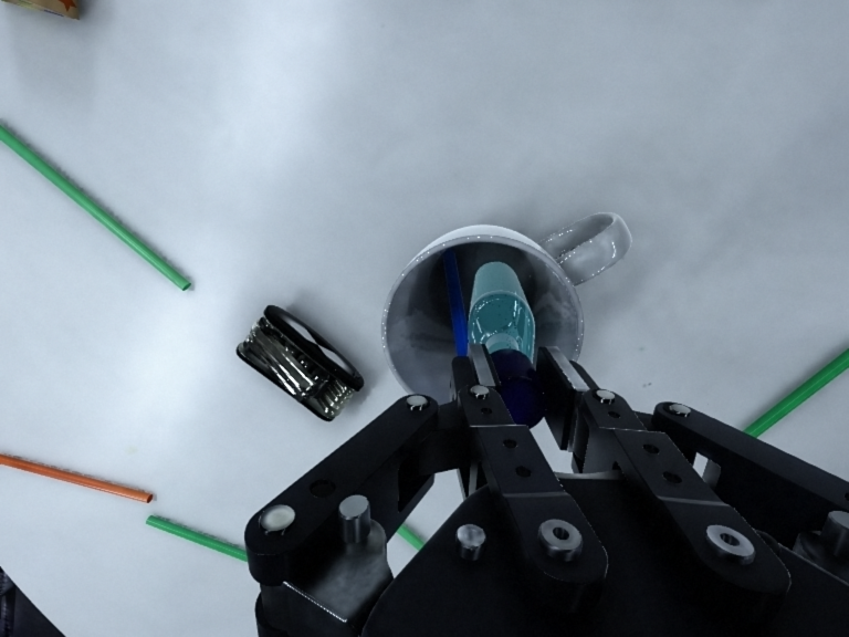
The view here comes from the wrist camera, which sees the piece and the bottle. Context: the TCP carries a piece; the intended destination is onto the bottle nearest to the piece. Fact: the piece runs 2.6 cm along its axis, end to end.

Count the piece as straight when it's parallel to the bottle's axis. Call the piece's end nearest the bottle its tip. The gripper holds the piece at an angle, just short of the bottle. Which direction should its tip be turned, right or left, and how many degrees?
Right, 4 degrees
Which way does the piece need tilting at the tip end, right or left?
Right
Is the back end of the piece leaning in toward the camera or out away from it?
away
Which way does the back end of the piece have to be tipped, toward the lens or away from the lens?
Toward the lens
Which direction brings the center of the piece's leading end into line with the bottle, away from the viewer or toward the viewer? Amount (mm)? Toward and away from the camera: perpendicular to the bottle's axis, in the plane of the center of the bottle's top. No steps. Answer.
Toward, 3 mm
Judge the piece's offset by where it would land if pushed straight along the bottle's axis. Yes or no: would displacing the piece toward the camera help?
Yes
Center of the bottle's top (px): (501, 349)
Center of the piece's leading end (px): (506, 372)
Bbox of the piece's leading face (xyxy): [479, 348, 533, 396]
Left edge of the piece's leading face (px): (479, 375)
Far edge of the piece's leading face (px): (508, 396)
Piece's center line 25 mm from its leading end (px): (514, 404)
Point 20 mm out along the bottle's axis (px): (503, 367)
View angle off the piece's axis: 28 degrees
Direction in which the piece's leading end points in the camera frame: [0.06, -0.34, 0.94]
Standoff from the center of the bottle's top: 19 mm
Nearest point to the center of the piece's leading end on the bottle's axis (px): (503, 366)
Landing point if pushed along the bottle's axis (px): (504, 354)
